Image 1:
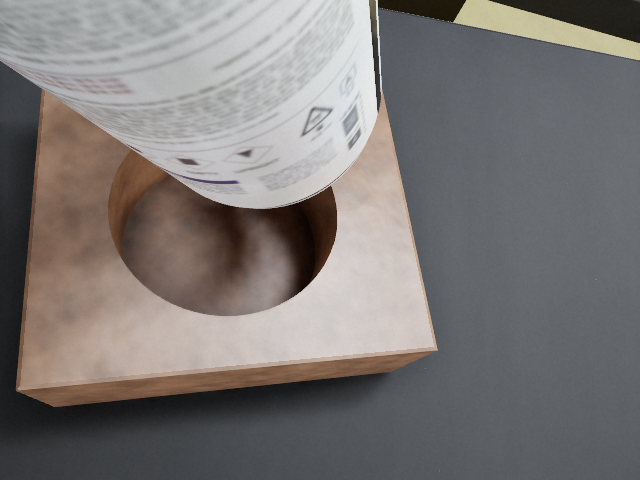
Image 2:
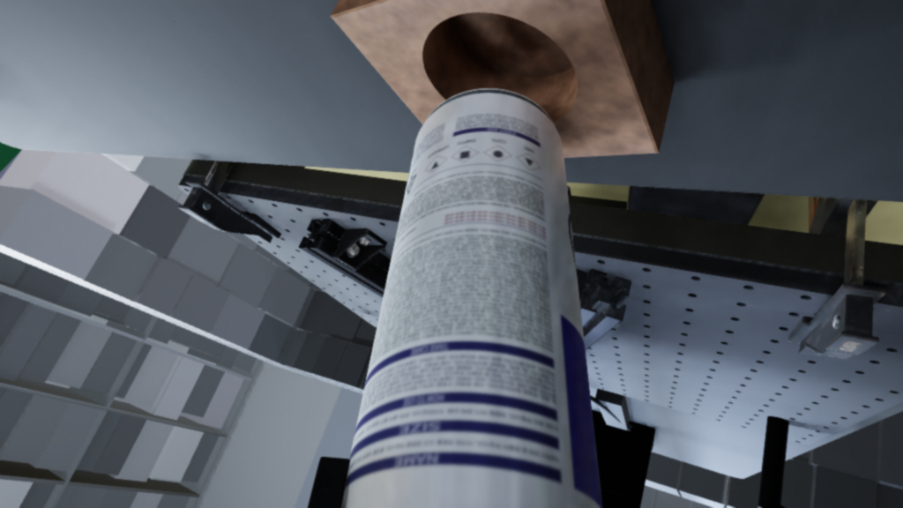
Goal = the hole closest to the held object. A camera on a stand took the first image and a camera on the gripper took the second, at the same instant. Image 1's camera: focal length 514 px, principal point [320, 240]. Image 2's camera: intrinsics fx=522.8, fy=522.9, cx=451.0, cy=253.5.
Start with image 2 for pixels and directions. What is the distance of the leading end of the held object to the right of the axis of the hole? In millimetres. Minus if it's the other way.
6.4
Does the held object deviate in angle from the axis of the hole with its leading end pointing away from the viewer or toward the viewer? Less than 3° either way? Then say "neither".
away
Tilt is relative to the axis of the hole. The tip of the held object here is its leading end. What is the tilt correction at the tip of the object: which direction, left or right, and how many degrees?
Right, 10°
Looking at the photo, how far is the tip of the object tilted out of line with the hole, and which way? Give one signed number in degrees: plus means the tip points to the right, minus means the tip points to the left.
-10°
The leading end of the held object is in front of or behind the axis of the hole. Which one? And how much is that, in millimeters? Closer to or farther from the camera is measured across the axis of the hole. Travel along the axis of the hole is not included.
behind, 23.4 mm
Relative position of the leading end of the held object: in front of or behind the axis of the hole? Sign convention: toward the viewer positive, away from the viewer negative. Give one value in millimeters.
-23.4
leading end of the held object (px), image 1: [266, 101]
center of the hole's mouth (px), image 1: [228, 206]
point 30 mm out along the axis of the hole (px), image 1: [237, 145]
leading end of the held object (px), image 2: [488, 151]
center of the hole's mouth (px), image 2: [497, 78]
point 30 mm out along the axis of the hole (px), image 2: [474, 141]
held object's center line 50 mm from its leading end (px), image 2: [483, 236]
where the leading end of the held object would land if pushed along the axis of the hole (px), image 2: [500, 117]
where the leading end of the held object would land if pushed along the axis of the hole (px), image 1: [258, 138]
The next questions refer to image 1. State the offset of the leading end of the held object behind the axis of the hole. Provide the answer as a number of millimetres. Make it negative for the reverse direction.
23.7
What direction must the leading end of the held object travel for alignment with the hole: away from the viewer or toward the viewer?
toward
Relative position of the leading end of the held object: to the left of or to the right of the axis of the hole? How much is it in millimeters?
right, 4.8 mm
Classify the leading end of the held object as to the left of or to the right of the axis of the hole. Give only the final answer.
right
